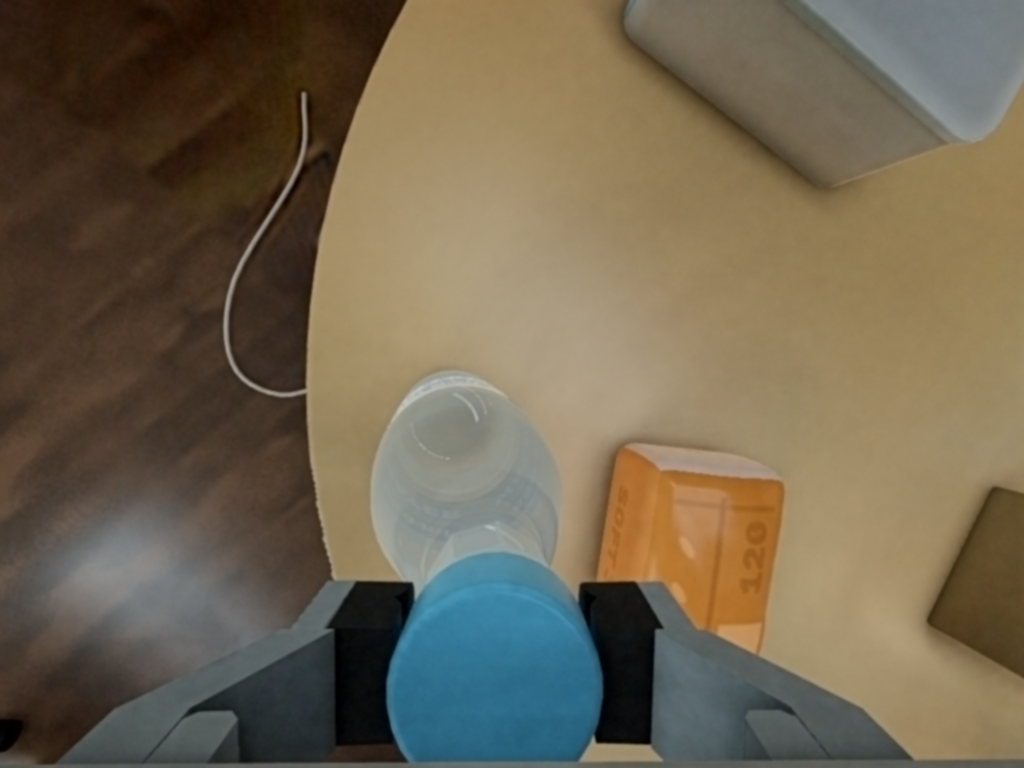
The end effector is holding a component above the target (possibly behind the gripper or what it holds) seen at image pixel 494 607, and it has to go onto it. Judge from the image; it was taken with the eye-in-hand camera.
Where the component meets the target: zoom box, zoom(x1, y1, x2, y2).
zoom(340, 438, 670, 768)
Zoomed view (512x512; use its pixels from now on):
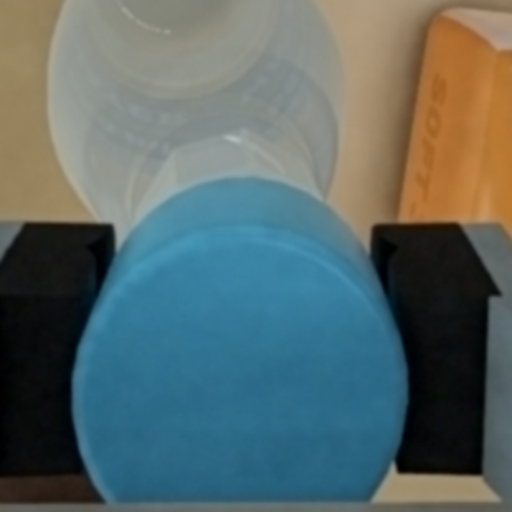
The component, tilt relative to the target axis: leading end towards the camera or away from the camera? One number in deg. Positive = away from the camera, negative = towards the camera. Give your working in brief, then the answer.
Leading end at (242, 312)
10 mm back along its center line: (241, 367)
If it were straight, that would be at (254, 376)
The difference has a component of 12.0 px towards the camera
At about 9.51 px/mm, that's 12.0 / 9.51 = 1.3 mm
Its tail end leans asin(1.3 / 10) = 7° that way, so its leading end points away from the camera
Final answer: 7
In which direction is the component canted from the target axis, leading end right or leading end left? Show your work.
Leading end at (242, 312)
10 mm back along its center line: (241, 367)
If it were straight, that would be at (254, 376)
The difference has a component of 11.4 px left
At about 10.46 px/mm, that's 11.4 / 10.46 = 1.1 mm
Its tail end leans asin(1.1 / 10) = 6° that way, so its leading end points right
Final answer: Right
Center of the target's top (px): (239, 262)
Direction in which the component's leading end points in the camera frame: [-0.03, 0.02, 1.00]
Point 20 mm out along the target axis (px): (264, 377)
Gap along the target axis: 9.3 mm
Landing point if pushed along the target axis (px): (232, 265)
